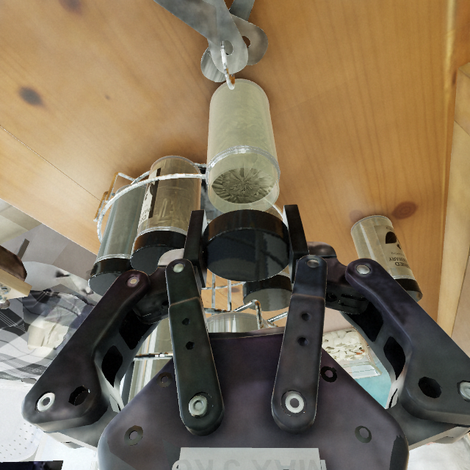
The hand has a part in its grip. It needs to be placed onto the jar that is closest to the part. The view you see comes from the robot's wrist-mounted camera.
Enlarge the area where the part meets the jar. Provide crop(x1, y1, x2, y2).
crop(170, 100, 350, 280)
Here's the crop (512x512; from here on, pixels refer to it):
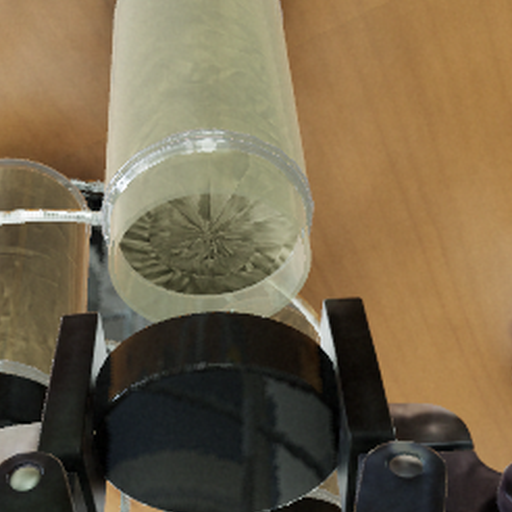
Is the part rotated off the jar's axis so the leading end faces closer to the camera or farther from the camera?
Farther
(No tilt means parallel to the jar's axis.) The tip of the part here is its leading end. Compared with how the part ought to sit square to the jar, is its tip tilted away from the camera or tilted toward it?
Away from the camera
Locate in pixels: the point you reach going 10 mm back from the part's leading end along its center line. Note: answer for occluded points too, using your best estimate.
(217, 441)
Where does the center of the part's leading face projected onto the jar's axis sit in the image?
(215, 378)
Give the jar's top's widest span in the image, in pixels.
204 px
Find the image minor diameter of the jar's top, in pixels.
145 px
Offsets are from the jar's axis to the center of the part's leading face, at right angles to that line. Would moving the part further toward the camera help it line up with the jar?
Yes
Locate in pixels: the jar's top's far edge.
(213, 333)
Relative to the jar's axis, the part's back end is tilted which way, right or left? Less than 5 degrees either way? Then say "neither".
neither
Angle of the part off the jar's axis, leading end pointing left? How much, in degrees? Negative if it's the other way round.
-1
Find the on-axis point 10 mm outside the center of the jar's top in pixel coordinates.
(211, 304)
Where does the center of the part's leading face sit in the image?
(216, 397)
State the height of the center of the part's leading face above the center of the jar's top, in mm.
27.6 mm
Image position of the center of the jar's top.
(209, 267)
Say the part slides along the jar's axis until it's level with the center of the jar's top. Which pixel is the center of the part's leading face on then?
(210, 287)
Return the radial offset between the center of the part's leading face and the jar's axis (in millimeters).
5.8 mm
